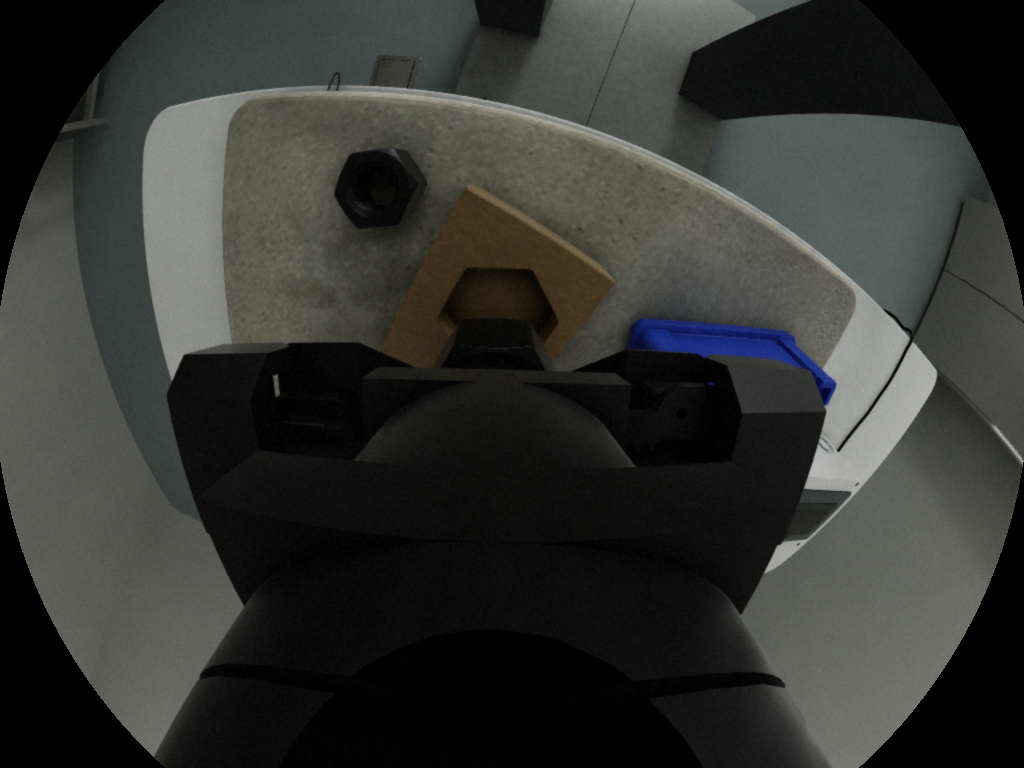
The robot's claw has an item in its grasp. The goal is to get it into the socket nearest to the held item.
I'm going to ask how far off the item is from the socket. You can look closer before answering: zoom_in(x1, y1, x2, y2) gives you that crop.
zoom_in(380, 220, 600, 440)
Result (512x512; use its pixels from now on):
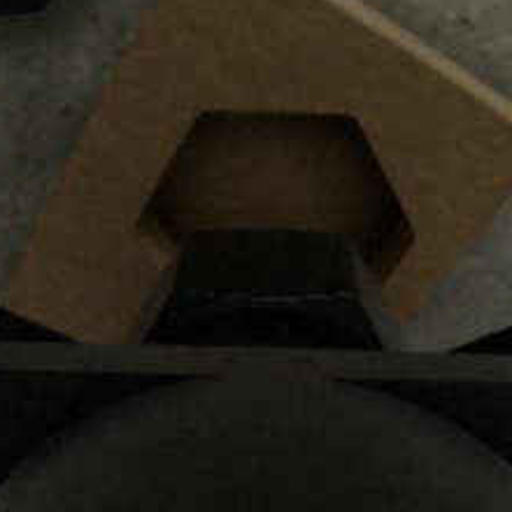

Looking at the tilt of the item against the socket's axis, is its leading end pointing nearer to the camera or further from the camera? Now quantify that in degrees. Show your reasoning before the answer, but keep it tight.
If it were straight, the item would be seen about 31° from end-on
It's seen about 32° from end-on
Its tail end leans 32 - 31 = 1° further from the camera, so its leading end points nearer to the camera
Final answer: 1 degree nearer

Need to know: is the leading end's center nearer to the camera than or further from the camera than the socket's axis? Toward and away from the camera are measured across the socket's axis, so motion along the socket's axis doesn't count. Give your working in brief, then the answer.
Leading end at [265, 342], socket at [273, 232]
Gap along the axis ≈ 22.4 mm
Pushed straight in, it lands at [270, 292]
Its miss has a component of 60.3 px further from the camera
Scale that way ≈ 3.89 px/mm
Offset = 60.3 / 3.89 = 15.5 mm
Final answer: Further

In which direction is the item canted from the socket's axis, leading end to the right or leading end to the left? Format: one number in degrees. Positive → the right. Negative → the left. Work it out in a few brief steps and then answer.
Leading end at [265, 342]
10 mm back along its center line: [264, 368]
If it were straight, that would be at [263, 367]
The difference has a component of 1.3 px to the right
At about 4.95 px/mm, that's 1.3 / 4.95 = 0.3 mm
Its tail end leans asin(0.3 / 10) = 2° that way, so its leading end points to the left
Final answer: -2
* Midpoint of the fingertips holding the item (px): [272, 383]
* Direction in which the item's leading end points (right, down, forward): [-0.02, -0.58, 0.82]
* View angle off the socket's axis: 24 degrees
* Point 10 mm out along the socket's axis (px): [271, 251]
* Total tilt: 2 degrees
